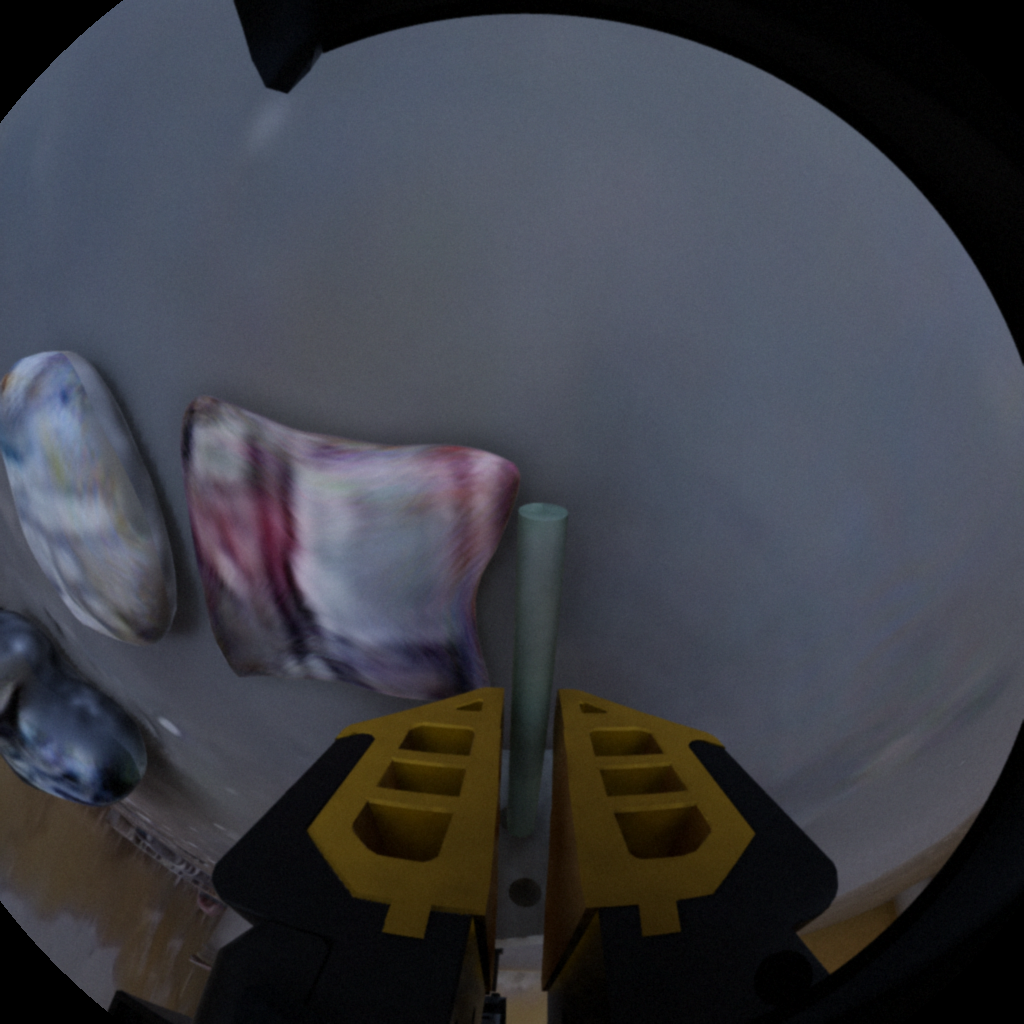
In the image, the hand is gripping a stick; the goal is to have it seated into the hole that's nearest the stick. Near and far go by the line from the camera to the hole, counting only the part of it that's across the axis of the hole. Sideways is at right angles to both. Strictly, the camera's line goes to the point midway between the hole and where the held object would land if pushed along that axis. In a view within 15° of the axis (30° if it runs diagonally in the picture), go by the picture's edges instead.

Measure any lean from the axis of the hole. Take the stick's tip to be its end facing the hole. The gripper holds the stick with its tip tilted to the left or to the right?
The tip is tilted to the right.
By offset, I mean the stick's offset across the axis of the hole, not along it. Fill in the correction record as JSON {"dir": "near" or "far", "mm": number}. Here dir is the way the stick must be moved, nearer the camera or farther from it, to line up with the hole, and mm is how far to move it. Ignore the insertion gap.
{"dir": "far", "mm": 5.2}
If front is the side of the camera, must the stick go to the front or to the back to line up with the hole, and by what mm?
To the back, 5.2 mm.
